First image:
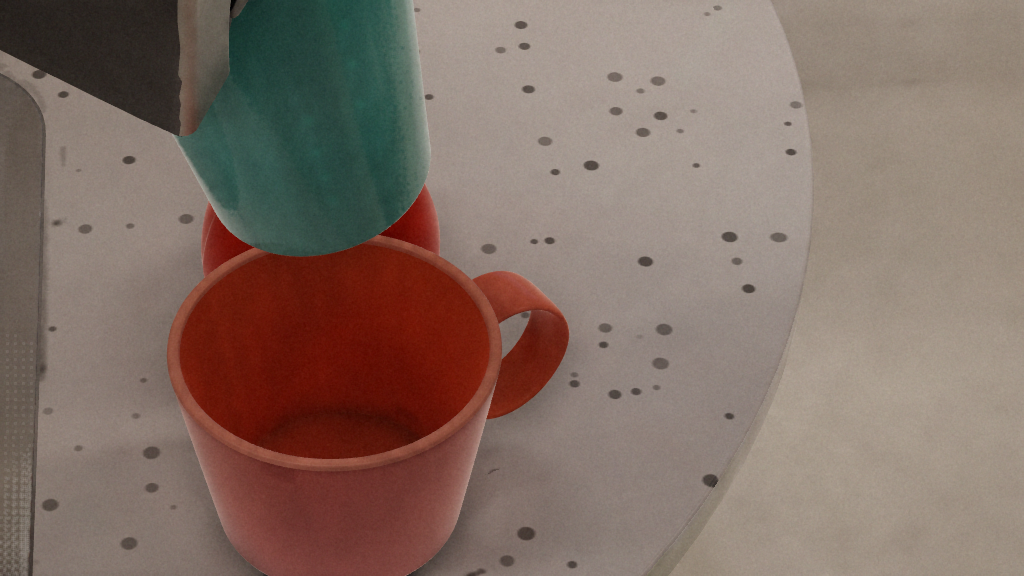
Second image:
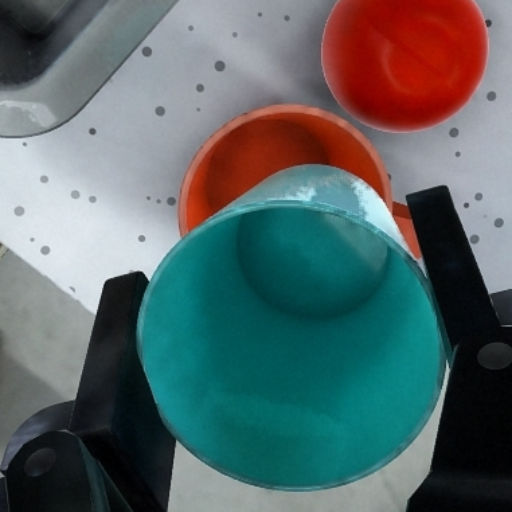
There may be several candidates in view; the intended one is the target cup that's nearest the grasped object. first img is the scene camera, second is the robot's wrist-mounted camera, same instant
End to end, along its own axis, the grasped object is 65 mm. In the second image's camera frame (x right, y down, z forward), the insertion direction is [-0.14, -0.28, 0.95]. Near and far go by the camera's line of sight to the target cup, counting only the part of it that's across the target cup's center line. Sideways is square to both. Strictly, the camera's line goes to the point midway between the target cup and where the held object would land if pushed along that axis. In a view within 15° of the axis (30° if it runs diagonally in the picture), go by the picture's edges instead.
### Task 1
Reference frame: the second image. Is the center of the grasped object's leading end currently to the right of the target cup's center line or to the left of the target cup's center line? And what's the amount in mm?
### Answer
right, 1.9 mm
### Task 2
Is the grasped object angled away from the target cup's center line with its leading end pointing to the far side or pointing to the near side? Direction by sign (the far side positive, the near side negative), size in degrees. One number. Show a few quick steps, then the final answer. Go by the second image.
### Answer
Leading end at (314, 243)
50 mm back along its center line: (297, 318)
If it were straight, that would be at (363, 325)
The difference has a component of 36.2 px to the near side
At about 5.3 px/mm, that's 36.2 / 5.3 = 6.8 mm
Its rear end leans asin(6.8 / 50) = 8° that way, so its leading end points to the far side
Answer: 8
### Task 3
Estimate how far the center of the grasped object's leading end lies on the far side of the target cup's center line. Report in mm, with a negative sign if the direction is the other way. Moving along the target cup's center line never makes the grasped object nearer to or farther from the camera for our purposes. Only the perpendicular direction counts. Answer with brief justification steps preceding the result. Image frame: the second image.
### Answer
The second image: leading end at (314, 243), target cup at (287, 213)
The first image: leading end at (320, 171), target cup at (334, 342)
Let g be the gap along the axis, d the offset away from the second image's camera, and s the offset to the right in the second image
s ≈ 1.9 mm
In the second image it looks 9.0 mm out along the axis: 0.29 g + 0.96 d - 0.01 s = 9.0
In the first image it looks 28.2 mm out along the axis: 0.71 g - 0.18 d + 0.68 s = 28.2
Solving: g = 37.4 mm, d = -1.9 mm
Answer: -1.9
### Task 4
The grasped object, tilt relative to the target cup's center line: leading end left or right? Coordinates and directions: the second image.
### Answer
right
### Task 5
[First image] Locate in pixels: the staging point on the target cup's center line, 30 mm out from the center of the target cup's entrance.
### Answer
(330, 214)
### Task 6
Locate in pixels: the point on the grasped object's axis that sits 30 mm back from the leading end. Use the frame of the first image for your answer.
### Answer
(281, 47)
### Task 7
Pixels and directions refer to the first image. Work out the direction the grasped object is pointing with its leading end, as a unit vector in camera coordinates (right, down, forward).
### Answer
[0.14, 0.60, 0.79]
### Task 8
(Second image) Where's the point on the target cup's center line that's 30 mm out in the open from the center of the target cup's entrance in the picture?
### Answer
(305, 245)
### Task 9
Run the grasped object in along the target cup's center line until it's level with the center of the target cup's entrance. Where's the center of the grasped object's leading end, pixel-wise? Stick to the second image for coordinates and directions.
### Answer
(289, 203)
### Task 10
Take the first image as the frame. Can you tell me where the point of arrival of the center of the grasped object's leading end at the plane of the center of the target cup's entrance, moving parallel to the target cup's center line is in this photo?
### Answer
(326, 333)
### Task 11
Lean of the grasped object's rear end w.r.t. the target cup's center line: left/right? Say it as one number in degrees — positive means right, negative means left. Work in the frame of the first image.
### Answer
-10
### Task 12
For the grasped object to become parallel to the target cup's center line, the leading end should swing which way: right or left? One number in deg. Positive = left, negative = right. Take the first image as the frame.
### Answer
10
